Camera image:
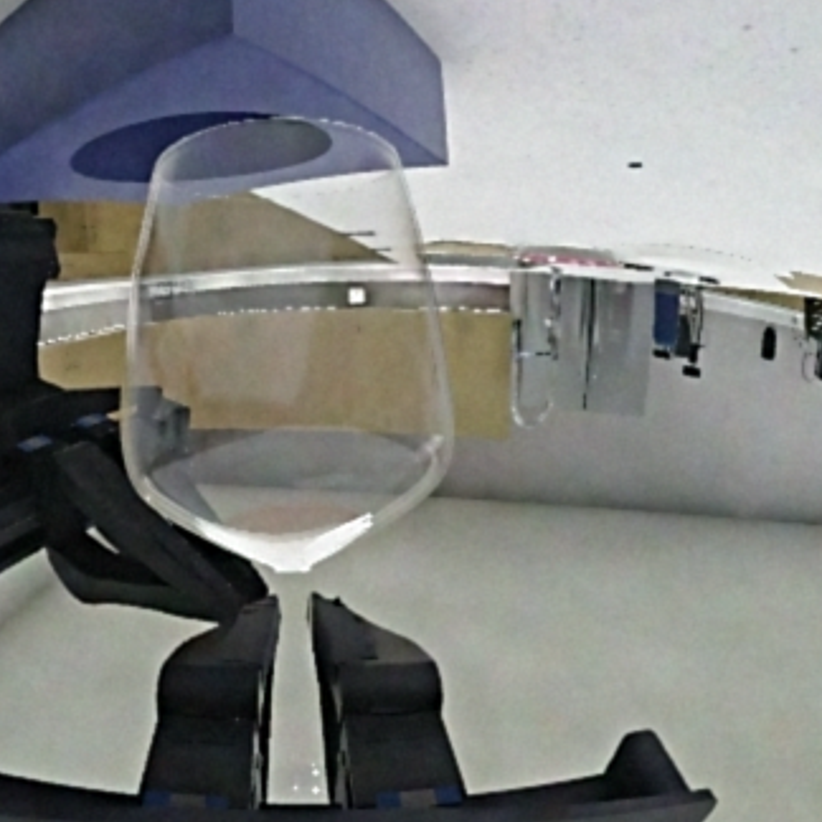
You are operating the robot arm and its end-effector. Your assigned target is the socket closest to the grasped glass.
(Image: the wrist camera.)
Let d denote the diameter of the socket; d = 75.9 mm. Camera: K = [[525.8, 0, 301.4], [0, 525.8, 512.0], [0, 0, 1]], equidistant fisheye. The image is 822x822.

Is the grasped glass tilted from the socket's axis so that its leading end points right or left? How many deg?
1° right
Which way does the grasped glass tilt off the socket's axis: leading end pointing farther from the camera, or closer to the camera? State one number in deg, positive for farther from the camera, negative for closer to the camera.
6
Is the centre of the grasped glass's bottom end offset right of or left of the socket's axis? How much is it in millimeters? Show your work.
Leading end at (276, 164), socket at (201, 153)
Gap along the axis ≈ 9.2 mm
Pushed straight in, it lands at (274, 132)
Its miss has a component of 74.5 px right
Scale that way ≈ 3.65 px/mm
Offset = 74.5 / 3.65 = 20.4 mm
Final answer: 20.4 mm right
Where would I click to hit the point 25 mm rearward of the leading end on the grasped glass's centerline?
(280, 252)
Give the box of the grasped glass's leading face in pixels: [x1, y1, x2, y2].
[154, 115, 398, 196]
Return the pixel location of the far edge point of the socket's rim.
(209, 179)
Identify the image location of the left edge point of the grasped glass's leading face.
(155, 173)
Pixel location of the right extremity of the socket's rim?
(331, 147)
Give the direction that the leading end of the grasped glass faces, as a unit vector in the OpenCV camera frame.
[-0.05, -0.95, -0.31]
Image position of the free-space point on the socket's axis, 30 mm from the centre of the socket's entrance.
(206, 249)
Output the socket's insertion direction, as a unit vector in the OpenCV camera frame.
[-0.05, -0.91, -0.41]
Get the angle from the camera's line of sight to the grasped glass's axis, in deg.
70
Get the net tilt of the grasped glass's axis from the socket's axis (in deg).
6
